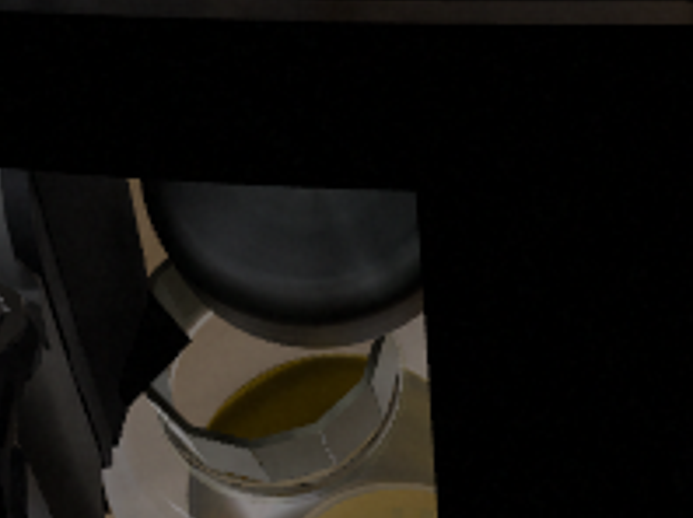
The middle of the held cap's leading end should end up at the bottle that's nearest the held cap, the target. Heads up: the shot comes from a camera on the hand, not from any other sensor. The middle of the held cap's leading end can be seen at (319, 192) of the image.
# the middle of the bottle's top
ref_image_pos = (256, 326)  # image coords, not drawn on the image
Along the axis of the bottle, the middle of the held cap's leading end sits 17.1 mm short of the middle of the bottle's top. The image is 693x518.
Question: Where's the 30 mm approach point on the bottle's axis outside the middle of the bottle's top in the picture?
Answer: (209, 227)
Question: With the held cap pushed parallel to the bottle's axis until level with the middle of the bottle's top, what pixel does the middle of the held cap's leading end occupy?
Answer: (337, 250)
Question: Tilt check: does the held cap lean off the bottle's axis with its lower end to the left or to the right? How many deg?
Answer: 0 degrees
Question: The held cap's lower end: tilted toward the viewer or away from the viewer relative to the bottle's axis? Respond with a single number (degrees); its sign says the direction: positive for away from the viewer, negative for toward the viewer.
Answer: 13
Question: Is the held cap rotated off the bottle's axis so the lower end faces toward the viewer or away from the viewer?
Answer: away
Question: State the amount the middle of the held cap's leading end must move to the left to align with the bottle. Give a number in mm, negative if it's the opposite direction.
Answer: 14.1
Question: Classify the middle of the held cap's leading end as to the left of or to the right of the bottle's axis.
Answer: right
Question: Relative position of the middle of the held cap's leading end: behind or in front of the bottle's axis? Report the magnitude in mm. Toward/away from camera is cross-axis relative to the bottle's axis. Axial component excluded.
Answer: 6.8 mm behind
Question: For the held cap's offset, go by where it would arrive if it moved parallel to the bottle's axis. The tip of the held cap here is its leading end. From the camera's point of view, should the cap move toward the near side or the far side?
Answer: Toward the near side.
